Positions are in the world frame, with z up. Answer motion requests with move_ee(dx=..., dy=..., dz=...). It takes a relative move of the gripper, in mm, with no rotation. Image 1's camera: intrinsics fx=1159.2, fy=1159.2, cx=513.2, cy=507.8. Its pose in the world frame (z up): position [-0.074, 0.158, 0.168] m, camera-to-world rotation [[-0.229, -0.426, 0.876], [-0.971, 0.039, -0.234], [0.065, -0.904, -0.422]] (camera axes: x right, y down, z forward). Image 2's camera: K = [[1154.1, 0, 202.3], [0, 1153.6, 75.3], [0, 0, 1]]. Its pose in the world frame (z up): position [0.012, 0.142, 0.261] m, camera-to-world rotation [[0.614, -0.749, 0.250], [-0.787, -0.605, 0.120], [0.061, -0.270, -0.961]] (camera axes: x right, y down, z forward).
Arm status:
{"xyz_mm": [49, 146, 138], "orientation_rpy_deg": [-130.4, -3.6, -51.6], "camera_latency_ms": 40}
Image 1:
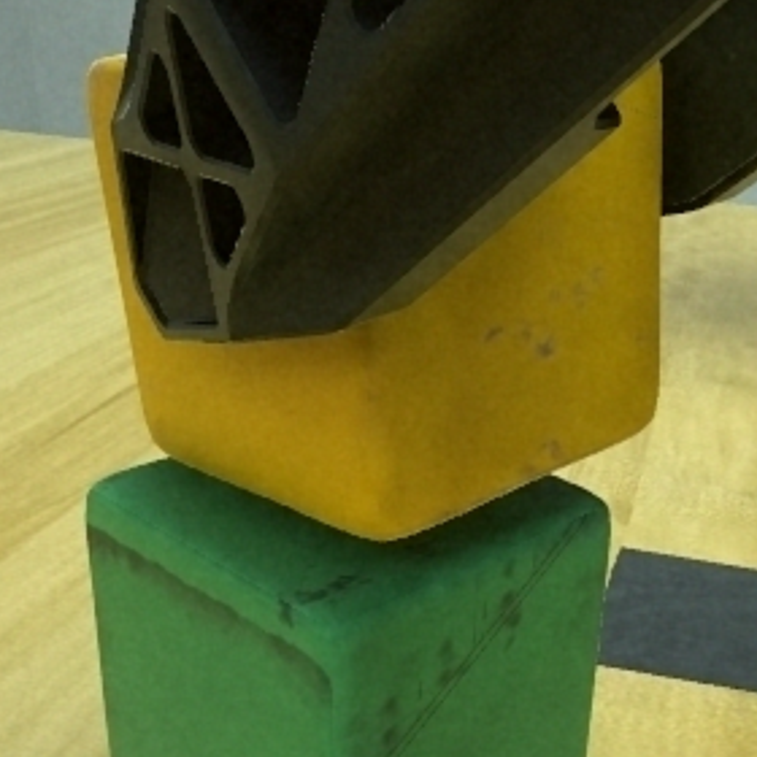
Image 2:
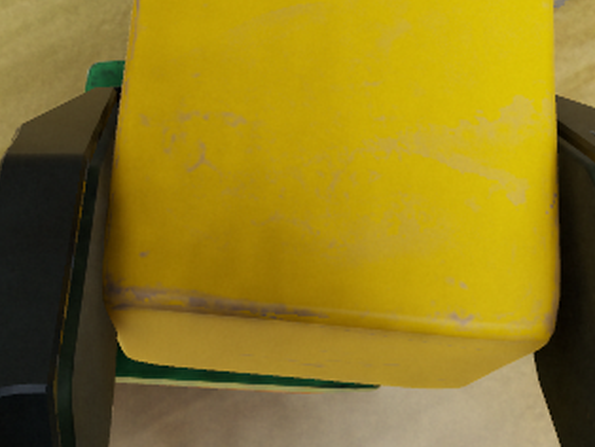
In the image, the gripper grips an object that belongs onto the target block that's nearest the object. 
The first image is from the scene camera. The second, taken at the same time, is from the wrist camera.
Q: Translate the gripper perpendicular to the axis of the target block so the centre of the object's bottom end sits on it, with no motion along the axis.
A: move_ee(dx=-5, dy=6, dz=0)
